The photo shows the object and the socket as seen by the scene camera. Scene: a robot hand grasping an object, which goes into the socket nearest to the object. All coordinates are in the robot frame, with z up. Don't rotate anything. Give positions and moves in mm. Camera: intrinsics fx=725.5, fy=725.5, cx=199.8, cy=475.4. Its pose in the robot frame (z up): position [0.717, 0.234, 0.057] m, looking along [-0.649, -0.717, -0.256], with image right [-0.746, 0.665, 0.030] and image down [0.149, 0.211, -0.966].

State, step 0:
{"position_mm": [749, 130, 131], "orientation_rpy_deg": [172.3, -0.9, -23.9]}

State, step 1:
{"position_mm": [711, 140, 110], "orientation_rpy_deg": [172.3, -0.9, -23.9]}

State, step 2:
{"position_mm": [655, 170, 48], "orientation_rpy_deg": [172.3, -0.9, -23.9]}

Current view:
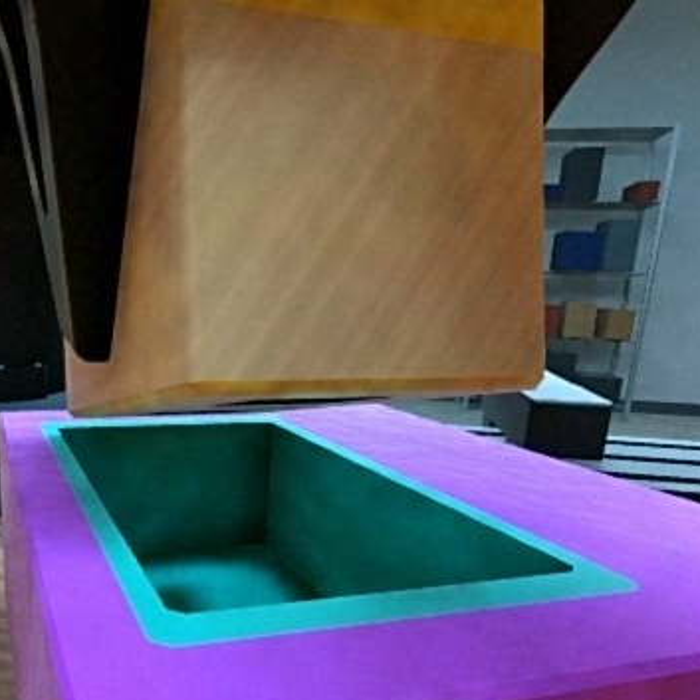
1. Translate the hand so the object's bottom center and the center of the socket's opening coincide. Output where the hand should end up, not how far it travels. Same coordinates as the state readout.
[655, 171, 40]

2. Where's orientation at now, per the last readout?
[172.3, -0.9, -23.9]

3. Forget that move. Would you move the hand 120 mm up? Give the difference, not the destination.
[0, 0, 120]

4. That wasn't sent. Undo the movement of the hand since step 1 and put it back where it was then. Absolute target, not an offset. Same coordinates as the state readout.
[711, 140, 110]
